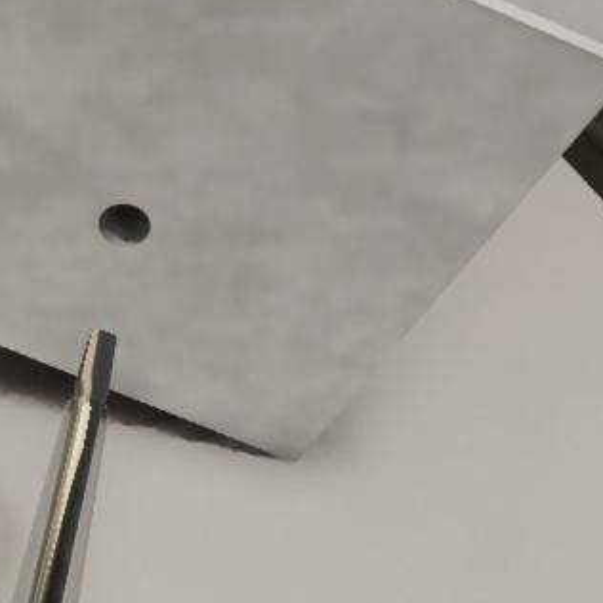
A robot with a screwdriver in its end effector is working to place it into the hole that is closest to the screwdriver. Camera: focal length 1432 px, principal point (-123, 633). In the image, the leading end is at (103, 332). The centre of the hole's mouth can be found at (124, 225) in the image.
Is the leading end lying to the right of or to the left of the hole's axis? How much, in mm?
Right, 0.4 mm

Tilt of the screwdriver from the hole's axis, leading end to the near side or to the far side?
Far side

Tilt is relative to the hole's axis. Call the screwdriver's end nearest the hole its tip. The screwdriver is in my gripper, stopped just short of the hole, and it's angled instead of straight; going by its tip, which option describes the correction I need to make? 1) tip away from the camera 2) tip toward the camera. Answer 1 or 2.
2

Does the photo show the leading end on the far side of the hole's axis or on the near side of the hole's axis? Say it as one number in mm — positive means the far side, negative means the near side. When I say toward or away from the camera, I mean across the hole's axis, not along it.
-1.5

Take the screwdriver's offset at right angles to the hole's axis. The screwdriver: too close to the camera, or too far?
Too close

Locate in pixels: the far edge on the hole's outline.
(119, 245)

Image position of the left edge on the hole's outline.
(98, 220)

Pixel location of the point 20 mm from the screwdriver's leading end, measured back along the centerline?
(77, 454)

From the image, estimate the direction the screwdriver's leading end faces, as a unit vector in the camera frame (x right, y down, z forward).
[0.23, -0.72, 0.66]

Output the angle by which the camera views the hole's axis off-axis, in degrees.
39°

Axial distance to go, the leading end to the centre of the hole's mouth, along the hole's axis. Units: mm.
19.3 mm

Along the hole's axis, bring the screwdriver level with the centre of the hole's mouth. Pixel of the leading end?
(130, 215)
